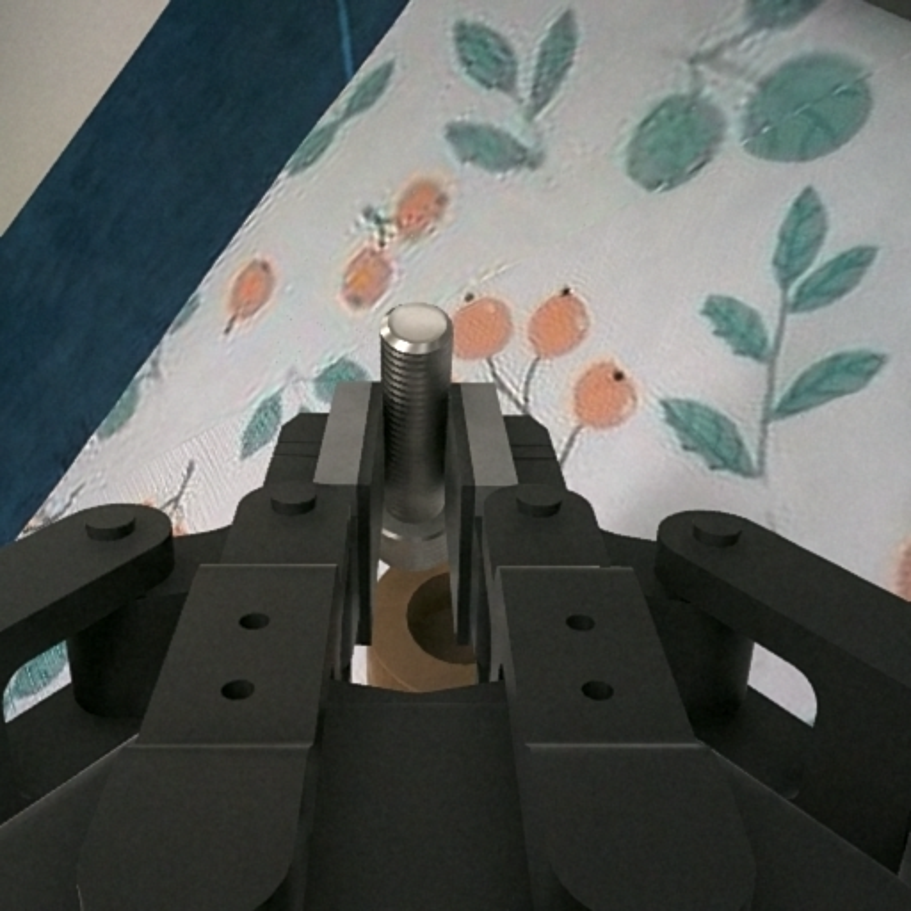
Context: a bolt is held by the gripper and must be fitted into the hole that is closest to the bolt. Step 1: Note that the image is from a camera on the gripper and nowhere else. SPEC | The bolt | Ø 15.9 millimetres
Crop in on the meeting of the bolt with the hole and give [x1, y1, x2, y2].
[180, 170, 740, 730]
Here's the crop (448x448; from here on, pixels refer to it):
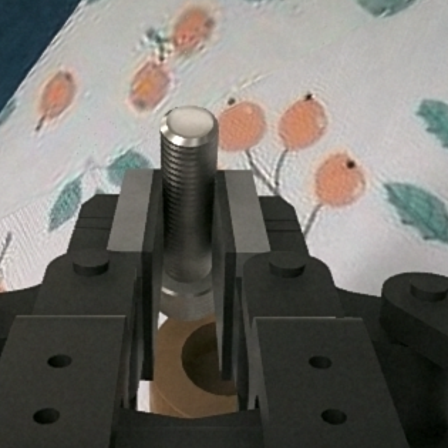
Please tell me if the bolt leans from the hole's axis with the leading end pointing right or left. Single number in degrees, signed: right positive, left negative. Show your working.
Leading end at (186, 291)
30 mm back along its center line: (188, 198)
If it were straight, that would be at (189, 187)
The difference has a component of 0.6 px left
At about 5.47 px/mm, that's 0.6 / 5.47 = 0.1 mm
Its tail end leans asin(0.1 / 30) = 0° that way
So: 0
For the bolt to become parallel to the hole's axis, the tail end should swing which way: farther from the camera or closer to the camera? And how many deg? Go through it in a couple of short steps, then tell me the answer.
If it were straight, the bolt would be seen about 39° from end-on
It's seen about 34° from end-on
Its tail end leans 39 - 34 = 5° closer to the camera, so its leading end points farther from the camera
So: Farther, 5 degrees
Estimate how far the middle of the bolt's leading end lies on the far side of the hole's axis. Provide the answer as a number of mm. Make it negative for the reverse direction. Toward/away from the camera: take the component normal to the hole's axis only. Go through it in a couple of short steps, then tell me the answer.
Leading end at (186, 291), hole at (226, 357)
Gap along the axis ≈ 23.9 mm
Pushed straight in, it lands at (184, 357)
Its miss has a component of 2.6 px closer to the camera
Scale that way ≈ 3.63 px/mm
Offset = 2.6 / 3.63 = 0.7 mm
So: -0.7
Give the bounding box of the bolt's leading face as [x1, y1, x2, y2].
[148, 260, 224, 324]
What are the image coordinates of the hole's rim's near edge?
(224, 396)
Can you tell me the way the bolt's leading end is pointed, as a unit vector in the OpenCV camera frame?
[-0.04, 0.62, 0.79]
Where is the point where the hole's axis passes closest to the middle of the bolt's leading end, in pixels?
(232, 291)
